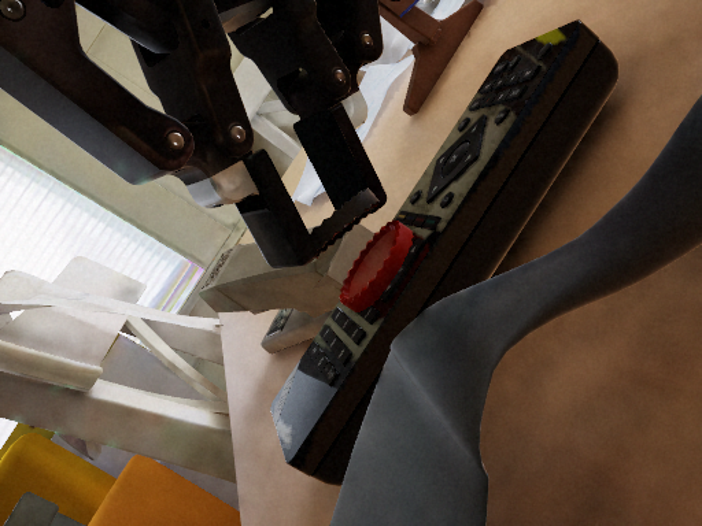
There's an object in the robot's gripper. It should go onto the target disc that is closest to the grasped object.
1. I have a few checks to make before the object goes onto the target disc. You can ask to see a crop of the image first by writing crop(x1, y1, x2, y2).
crop(240, 150, 430, 340)
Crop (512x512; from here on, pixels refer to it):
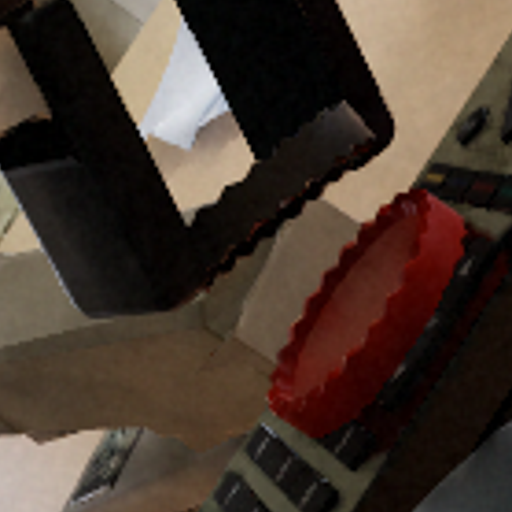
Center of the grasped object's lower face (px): (275, 228)
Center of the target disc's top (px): (343, 298)
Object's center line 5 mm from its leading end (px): (249, 196)
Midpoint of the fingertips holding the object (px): (247, 231)
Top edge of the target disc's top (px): (419, 185)
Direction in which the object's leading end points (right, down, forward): [0.63, 0.77, -0.02]
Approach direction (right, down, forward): [0.81, 0.54, 0.25]
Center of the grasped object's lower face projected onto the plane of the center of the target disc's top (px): (349, 279)

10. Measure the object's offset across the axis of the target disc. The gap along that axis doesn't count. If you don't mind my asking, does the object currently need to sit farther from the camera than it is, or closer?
closer

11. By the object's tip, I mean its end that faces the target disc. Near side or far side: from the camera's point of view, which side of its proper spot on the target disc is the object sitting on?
Far side

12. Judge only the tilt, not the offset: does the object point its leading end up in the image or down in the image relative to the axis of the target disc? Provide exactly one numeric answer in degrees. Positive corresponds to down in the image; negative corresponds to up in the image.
+17

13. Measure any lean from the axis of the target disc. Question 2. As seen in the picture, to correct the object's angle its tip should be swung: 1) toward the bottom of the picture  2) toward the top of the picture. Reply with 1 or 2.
2

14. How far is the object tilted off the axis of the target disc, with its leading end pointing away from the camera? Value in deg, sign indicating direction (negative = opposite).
-16

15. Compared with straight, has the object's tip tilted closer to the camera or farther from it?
Closer to the camera.
